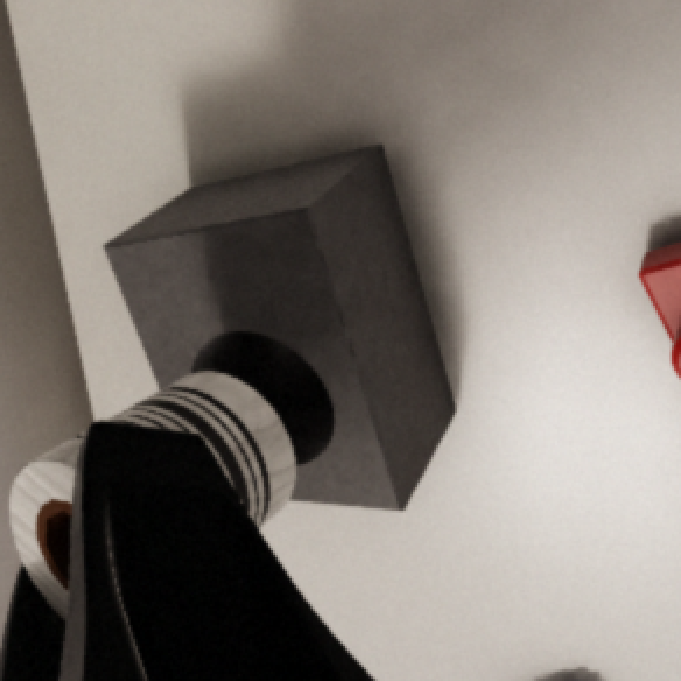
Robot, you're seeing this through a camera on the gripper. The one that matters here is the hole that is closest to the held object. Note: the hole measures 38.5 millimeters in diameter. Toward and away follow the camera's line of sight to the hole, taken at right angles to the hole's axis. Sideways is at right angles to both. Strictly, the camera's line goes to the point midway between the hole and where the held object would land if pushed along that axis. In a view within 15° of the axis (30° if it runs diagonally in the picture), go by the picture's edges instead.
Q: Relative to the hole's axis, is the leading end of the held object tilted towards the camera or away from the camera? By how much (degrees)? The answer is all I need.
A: Away, 5°
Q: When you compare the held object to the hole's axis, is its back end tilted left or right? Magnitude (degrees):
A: Left, 10°
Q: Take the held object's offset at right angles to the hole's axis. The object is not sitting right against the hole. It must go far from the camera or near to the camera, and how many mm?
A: Far from the camera, by 10 mm.
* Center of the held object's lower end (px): (225, 446)
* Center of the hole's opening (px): (259, 400)
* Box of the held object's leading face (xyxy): [162, 371, 296, 521]
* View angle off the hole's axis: 44°
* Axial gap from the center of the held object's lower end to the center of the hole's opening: 2.8 cm
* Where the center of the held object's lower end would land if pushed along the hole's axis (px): (281, 380)
